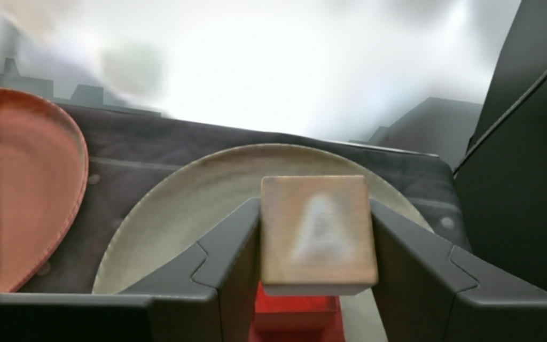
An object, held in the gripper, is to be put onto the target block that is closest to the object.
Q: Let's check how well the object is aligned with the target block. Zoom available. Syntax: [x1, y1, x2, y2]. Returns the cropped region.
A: [180, 112, 410, 342]
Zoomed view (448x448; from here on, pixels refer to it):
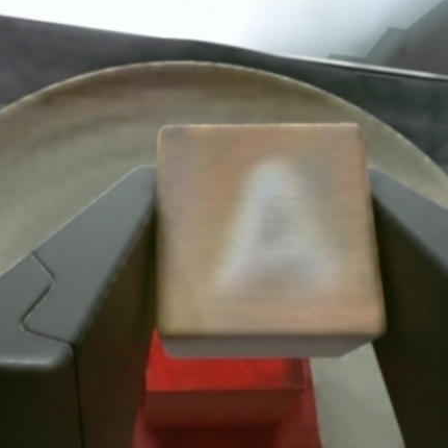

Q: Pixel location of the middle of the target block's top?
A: (221, 311)

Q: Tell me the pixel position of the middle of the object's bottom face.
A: (250, 268)

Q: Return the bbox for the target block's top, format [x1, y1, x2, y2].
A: [145, 242, 306, 391]

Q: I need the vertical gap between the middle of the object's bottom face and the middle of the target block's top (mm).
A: 22.1

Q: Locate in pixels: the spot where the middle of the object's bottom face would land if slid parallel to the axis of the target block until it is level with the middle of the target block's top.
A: (235, 316)

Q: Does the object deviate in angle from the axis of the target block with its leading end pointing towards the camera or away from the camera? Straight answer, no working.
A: away

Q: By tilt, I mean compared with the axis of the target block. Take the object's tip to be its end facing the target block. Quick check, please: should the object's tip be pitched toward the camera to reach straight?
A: Yes

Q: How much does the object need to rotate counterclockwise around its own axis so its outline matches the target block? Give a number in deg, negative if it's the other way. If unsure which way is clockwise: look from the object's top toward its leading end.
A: 1.2

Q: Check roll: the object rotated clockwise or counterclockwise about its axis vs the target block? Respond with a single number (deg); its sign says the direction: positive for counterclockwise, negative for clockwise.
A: -1.2
